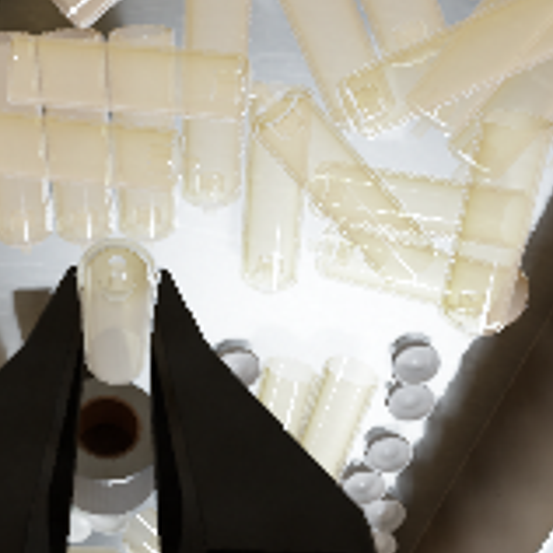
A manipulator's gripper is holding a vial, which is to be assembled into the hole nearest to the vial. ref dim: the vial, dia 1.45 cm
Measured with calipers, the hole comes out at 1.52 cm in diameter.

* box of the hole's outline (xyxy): [75, 399, 138, 455]
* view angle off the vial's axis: 16.6 deg
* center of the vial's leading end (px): (116, 353)
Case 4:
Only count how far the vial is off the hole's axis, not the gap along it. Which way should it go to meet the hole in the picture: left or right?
Left
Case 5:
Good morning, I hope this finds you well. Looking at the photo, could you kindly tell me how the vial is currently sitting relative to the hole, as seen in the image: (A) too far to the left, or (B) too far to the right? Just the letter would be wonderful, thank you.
B
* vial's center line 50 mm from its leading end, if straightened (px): (122, 205)
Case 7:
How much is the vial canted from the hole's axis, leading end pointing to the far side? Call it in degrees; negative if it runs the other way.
15.5
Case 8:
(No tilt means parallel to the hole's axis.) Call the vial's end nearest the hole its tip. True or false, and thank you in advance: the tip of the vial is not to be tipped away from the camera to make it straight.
True
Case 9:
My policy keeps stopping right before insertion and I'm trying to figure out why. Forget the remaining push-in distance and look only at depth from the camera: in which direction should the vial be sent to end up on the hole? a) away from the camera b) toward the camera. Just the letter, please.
b
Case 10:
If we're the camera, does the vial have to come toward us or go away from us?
toward us
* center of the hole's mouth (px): (107, 426)
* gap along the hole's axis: 22.3 mm
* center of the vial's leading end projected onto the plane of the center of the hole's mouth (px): (114, 402)
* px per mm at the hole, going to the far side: 3.8
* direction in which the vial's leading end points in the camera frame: [0.04, 0.44, 0.90]
